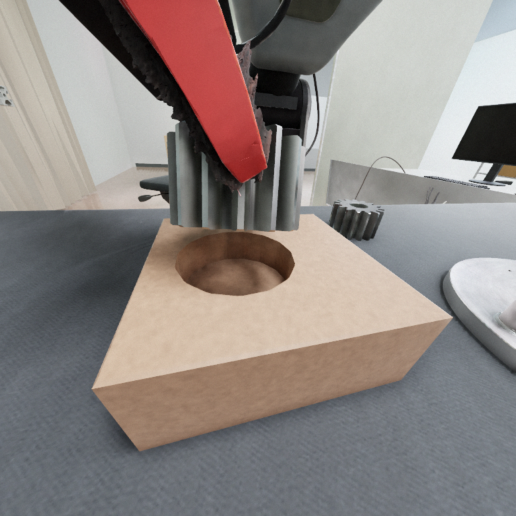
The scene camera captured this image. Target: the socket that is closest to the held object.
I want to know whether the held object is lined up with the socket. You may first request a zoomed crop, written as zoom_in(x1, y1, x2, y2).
zoom_in(110, 140, 310, 340)
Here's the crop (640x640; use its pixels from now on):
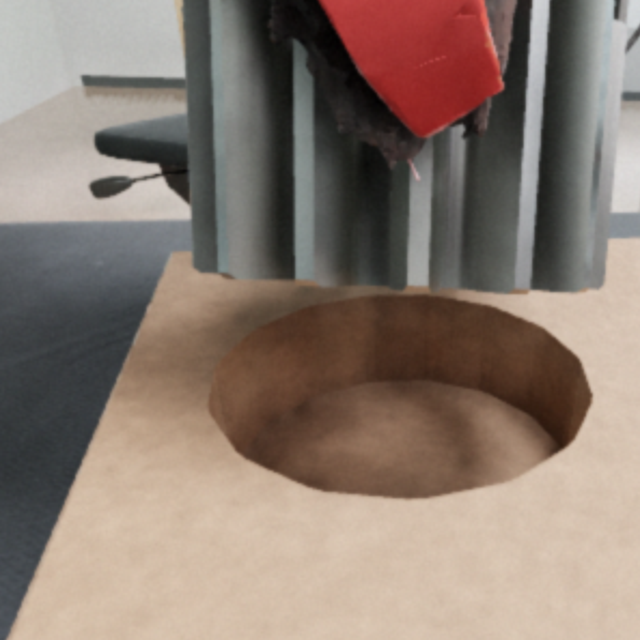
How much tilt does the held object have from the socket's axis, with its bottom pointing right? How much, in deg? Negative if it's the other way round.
-2
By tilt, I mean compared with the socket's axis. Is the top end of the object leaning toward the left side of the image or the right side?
Right side
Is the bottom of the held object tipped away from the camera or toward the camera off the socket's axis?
toward
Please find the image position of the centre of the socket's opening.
(405, 371)
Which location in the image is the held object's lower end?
(405, 277)
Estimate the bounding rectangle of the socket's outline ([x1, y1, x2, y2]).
[208, 295, 590, 498]
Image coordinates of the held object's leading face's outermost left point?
(202, 268)
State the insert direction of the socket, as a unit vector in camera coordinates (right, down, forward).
[-0.06, 0.85, 0.53]
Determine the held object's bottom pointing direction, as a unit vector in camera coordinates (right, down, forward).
[-0.05, 0.98, 0.20]
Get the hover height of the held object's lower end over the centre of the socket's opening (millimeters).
12.2 mm
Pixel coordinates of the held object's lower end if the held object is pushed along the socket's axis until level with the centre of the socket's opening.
(405, 373)
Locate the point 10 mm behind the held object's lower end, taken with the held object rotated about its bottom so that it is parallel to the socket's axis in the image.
(405, 185)
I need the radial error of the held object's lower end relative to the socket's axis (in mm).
0.3 mm
